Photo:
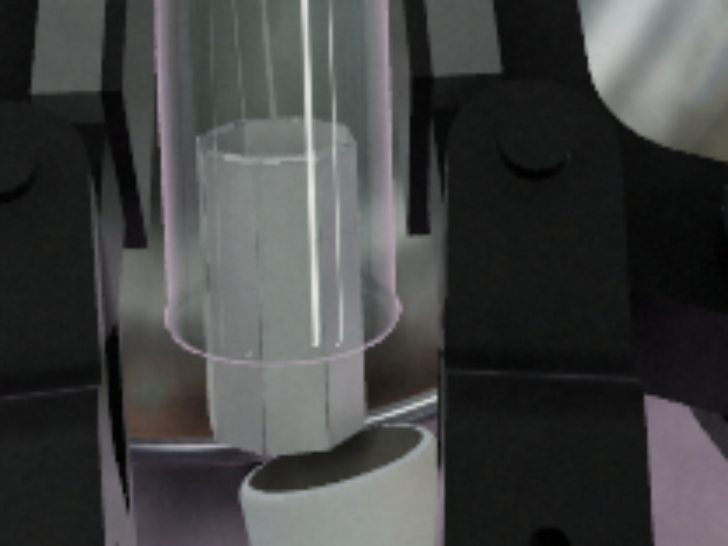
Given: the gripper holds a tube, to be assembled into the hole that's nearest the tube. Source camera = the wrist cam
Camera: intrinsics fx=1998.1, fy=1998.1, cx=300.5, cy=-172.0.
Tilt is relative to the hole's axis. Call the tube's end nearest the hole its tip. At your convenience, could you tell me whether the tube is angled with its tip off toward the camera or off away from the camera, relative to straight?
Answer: Away

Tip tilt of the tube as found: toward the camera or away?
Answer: As found, the tip is tilted 12° away from the camera.

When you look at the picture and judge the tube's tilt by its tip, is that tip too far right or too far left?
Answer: The tip is too far left.

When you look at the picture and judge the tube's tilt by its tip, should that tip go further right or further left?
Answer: The tip should go further right.

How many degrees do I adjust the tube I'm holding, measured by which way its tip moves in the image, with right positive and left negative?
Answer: 12°

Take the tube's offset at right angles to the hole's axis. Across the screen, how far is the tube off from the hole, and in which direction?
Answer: 3 mm to the left

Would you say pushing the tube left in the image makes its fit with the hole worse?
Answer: Yes

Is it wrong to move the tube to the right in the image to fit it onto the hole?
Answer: No

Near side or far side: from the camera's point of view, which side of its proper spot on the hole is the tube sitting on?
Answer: Far side
